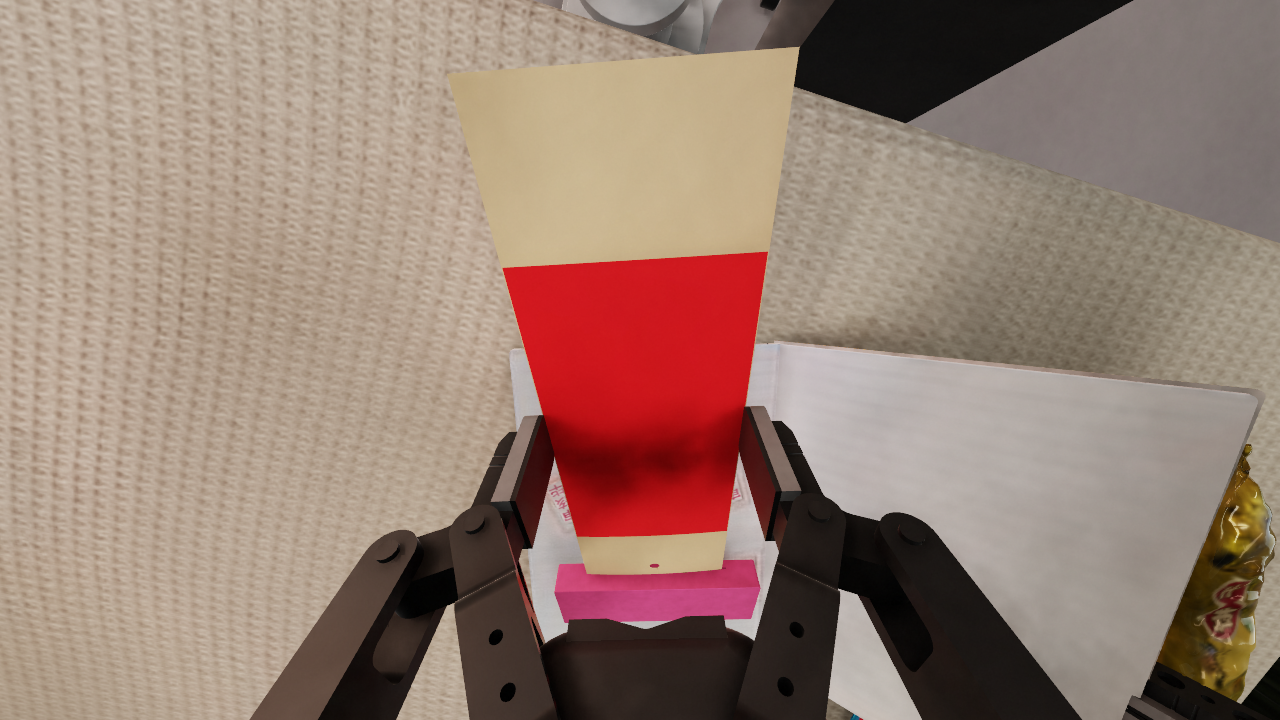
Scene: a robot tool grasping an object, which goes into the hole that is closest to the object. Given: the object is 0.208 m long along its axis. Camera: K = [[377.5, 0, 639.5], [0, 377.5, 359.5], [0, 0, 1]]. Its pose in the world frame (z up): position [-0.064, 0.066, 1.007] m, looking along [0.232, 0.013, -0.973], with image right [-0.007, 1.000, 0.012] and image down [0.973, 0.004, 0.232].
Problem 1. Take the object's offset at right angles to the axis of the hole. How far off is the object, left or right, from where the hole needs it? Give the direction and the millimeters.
2.5 mm left

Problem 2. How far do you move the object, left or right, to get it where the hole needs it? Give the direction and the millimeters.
2.5 mm right

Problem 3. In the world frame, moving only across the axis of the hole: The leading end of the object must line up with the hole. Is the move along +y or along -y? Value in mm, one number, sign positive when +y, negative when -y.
2.5

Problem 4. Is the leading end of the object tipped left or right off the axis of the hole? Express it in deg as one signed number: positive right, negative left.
1

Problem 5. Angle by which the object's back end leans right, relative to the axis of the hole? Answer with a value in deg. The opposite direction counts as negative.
-1

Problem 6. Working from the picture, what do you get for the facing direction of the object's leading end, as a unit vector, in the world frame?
[0.93, 0.06, -0.37]

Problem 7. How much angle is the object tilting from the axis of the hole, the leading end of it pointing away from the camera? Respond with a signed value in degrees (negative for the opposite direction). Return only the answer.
1

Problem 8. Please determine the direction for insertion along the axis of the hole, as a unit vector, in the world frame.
[0.93, 0.05, -0.36]

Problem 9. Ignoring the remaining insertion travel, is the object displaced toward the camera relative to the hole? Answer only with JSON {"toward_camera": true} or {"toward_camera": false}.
{"toward_camera": true}

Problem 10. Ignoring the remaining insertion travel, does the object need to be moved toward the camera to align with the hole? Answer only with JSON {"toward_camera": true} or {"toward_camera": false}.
{"toward_camera": false}

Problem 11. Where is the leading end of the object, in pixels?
(654, 572)

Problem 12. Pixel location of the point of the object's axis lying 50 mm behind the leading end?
(650, 517)

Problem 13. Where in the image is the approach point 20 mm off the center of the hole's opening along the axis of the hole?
(658, 550)

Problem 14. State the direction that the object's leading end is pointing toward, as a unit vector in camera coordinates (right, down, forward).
[0.05, 0.81, 0.58]

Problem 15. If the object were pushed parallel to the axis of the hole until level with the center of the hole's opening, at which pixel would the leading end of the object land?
(654, 575)

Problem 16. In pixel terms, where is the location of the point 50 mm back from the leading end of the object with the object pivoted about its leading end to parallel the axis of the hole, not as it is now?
(652, 515)

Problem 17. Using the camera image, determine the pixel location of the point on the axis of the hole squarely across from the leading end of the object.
(658, 568)

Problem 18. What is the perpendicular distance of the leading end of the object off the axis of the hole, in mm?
3.2 mm
